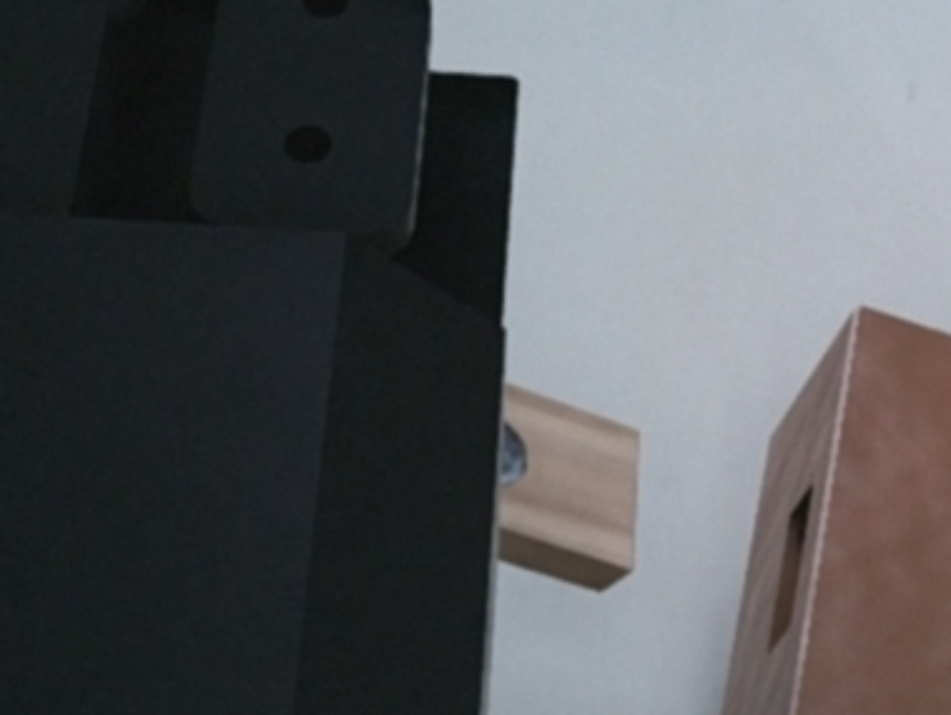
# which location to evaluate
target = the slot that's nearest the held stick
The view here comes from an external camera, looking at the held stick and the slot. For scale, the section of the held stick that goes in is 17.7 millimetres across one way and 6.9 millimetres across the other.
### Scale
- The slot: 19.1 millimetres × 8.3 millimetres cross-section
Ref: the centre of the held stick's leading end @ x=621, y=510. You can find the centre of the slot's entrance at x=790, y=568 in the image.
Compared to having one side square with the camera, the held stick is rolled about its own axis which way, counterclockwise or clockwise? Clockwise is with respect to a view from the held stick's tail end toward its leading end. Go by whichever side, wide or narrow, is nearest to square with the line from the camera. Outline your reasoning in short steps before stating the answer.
Across its leading end, its midline runs from x=617, y=583 to x=624, y=441
Square to the camera, that would run from x=595, y=587 to x=646, y=434
So it's rolled about 32° counterclockwise
So: Counterclockwise
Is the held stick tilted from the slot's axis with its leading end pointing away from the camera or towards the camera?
Away
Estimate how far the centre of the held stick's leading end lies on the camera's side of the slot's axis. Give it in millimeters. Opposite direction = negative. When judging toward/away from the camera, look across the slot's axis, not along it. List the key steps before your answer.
Leading end at x=621, y=510, slot at x=790, y=568
Gap along the axis ≈ 20.5 mm
Pushed straight in, it lands at x=795, y=564
Its miss has a component of 3.7 px towards the camera
Scale that way ≈ 1.92 px/mm
Offset = 3.7 / 1.92 = 1.9 mm
So: 1.9
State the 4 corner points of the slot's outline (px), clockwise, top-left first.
x=814, y=480, x=790, y=626, x=766, y=658, x=790, y=514
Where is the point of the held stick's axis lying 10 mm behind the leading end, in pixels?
x=543, y=484
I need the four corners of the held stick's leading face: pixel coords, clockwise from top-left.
x=607, y=453, x=641, y=428, x=635, y=571, x=600, y=594
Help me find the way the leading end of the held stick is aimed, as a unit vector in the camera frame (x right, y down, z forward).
[0.81, 0.32, 0.49]
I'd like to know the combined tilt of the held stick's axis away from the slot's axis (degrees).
19
